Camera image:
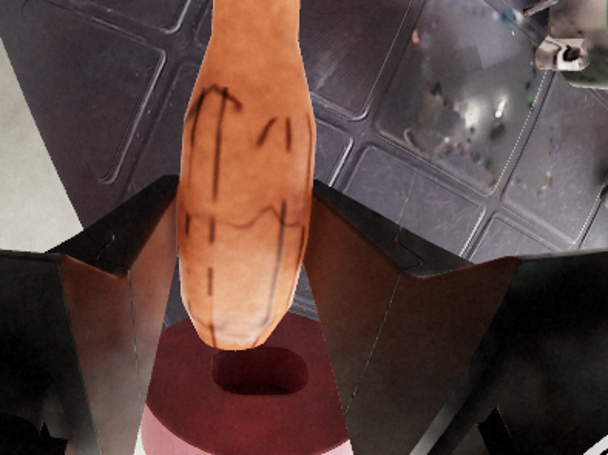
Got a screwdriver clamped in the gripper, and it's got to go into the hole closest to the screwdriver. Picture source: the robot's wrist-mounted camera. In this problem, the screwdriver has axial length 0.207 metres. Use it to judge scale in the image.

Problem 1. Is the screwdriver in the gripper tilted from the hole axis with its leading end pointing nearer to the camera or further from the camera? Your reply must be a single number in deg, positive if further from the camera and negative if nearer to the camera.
+9.8

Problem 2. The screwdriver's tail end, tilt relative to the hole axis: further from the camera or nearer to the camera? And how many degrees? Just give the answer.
nearer, 9.8°

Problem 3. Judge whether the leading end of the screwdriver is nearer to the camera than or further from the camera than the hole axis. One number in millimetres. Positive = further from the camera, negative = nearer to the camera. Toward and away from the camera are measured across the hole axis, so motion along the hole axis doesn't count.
-9.1

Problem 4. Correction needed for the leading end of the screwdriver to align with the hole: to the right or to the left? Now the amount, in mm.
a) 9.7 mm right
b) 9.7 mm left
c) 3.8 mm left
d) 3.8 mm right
a

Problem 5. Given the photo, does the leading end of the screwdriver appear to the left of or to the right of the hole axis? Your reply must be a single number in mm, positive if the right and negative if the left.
-9.7
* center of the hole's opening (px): (260,369)
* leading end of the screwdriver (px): (232,337)
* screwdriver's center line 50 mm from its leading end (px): (246,182)
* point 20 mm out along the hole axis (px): (267,319)
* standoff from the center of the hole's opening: 18.6 mm
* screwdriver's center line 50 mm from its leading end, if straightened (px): (247,170)
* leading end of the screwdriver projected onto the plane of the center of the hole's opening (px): (227,384)
